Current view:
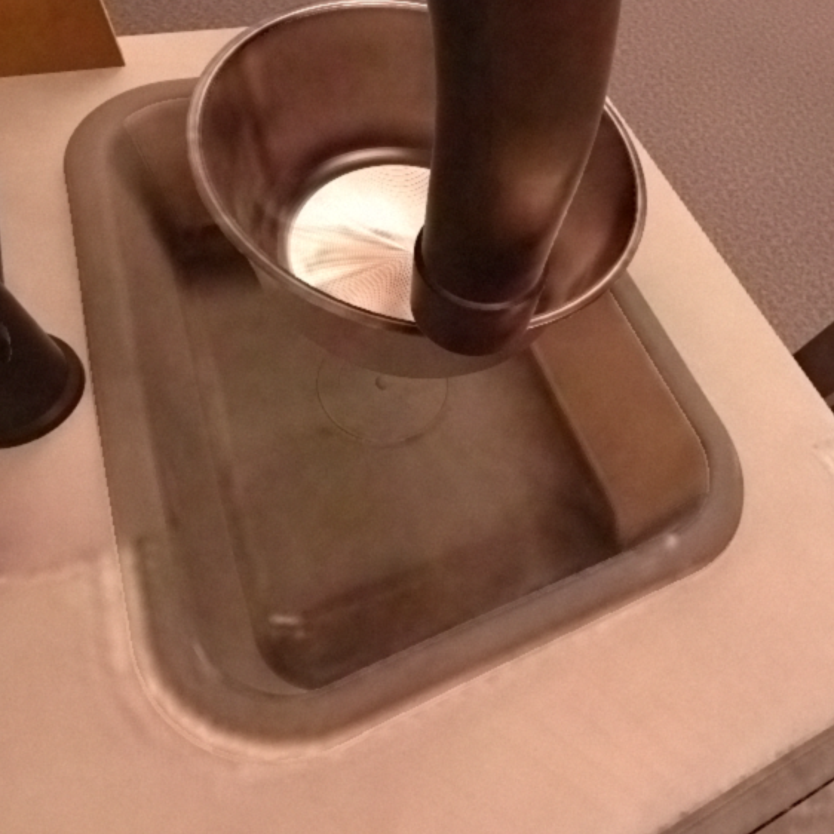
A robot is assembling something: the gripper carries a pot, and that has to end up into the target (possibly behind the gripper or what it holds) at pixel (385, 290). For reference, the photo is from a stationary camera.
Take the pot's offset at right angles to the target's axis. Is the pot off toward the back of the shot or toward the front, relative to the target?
Toward the back
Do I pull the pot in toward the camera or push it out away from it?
Pull it in toward the camera, 8.5 mm.
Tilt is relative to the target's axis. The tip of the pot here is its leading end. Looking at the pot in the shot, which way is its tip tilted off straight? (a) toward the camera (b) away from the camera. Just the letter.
b
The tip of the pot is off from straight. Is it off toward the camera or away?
away
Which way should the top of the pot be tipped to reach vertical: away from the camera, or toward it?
away
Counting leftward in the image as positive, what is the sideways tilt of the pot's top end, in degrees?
-4°
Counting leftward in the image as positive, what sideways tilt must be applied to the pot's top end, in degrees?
4°
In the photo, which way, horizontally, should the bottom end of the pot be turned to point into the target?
Right
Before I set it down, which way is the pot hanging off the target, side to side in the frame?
Right
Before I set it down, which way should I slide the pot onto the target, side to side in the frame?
Left
